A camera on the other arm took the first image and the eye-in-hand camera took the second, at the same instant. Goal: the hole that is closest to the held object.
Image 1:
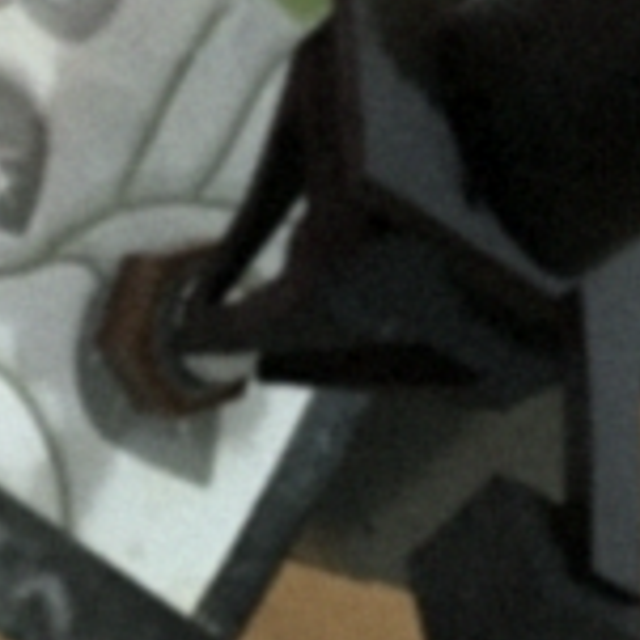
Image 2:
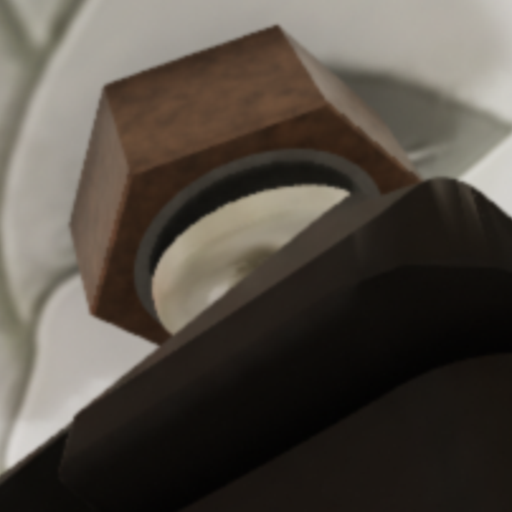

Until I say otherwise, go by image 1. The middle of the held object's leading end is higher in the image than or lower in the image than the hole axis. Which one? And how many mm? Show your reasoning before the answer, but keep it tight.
Leading end at (223, 319), hole at (205, 329)
Gap along the axis ≈ 4.3 mm
Pushed straight in, it lands at (213, 318)
Its miss has a component of 11.4 px toward the top of the picture
Scale that way ≈ 4.0 px/mm
Offset = 11.4 / 4.0 = 2.8 mm
Answer: 2.8 mm higher
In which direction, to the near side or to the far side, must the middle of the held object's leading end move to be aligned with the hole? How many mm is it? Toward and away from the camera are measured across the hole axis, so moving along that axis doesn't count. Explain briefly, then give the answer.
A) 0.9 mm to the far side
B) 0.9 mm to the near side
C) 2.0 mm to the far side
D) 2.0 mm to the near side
Image 1: leading end at (223, 319), hole at (205, 329)
Image 2: leading end at (266, 260), hole at (263, 253)
Let g be the gap along the axis, d the offset away from image 1's camera, and s the offset downward in image 1
s ≈ -2.9 mm
In image 1 it looks 4.3 mm out along the axis: 0.63 g + 0.78 d + 0.01 s = 4.3
In image 2 it looks 0.9 mm out along the axis: 0.75 g - 0.4 d + 0.53 s = 0.9
Solving: g = 4.3 mm, d = 2.0 mm
Answer: D
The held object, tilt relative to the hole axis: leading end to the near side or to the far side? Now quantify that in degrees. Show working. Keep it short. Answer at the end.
Leading end at (223, 319)
10 mm back along its center line: (243, 325)
If it were straight, that would be at (247, 322)
The difference has a component of 3.6 px to the near side
At about 2.88 px/mm, that's 3.6 / 2.88 = 1.2 mm
Its tail end leans asin(1.2 / 10) = 7° that way, so its leading end points to the far side
Answer: 7 degrees to the far side
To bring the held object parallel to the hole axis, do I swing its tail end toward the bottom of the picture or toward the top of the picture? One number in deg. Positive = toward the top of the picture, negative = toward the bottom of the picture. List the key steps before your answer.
Leading end at (223, 319)
10 mm back along its center line: (243, 325)
If it were straight, that would be at (247, 322)
The difference has a component of 3.4 px toward the bottom of the picture
At about 4.17 px/mm, that's 3.4 / 4.17 = 0.8 mm
Its tail end leans asin(0.8 / 10) = 5° that way, so its leading end points toward the top of the picture
Answer: 5
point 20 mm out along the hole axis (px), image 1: (253, 335)
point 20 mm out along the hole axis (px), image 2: (316, 368)
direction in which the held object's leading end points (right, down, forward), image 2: [-0.34, -0.73, 0.59]
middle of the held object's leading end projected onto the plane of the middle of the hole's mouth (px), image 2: (255, 237)
